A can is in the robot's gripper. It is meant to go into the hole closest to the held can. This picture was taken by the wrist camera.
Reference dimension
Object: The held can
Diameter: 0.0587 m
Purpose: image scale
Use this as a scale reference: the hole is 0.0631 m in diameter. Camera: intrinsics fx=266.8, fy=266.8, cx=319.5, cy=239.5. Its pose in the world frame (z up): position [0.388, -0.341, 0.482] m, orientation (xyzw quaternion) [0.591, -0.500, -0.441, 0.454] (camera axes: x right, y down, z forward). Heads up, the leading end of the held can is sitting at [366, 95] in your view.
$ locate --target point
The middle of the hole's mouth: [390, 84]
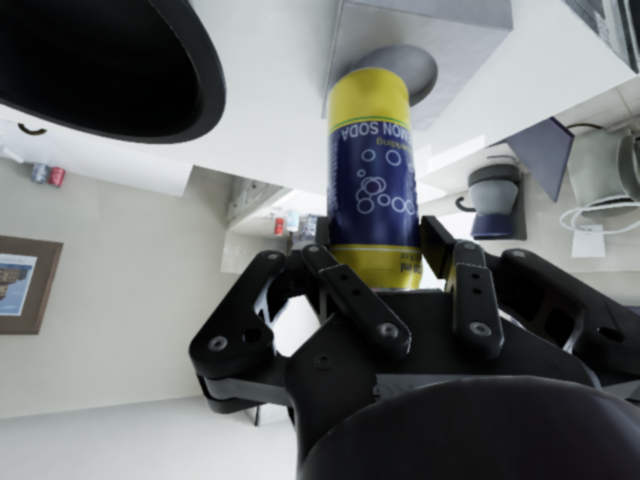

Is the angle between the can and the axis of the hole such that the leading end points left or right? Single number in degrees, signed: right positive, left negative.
-4

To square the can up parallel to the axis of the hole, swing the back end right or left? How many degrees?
4 degrees left

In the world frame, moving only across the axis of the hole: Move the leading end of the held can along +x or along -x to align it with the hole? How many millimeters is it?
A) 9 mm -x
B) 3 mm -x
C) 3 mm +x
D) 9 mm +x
D

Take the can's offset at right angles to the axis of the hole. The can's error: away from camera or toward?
Away from the camera.

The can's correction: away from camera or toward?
Toward the camera.

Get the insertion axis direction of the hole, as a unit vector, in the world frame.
[0.00, 0.00, -1.00]

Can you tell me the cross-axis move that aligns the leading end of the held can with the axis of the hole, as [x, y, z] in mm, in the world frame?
[8.9, -14.9, 0.0]

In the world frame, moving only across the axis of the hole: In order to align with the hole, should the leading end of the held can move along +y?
no

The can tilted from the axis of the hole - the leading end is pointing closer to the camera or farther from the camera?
farther

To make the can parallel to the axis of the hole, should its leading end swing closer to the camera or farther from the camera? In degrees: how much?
2 degrees closer

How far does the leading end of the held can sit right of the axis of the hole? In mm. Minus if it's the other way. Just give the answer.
-17

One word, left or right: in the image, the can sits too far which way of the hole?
left

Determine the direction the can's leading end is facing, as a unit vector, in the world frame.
[-0.05, 0.06, -1.00]
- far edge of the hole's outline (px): [387, 113]
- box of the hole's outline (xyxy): [346, 43, 438, 113]
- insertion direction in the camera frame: [0.07, -0.98, 0.20]
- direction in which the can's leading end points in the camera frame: [0.01, -0.97, 0.24]
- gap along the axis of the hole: 4 mm
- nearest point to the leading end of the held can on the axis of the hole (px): [390, 89]
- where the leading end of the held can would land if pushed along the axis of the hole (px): [366, 90]
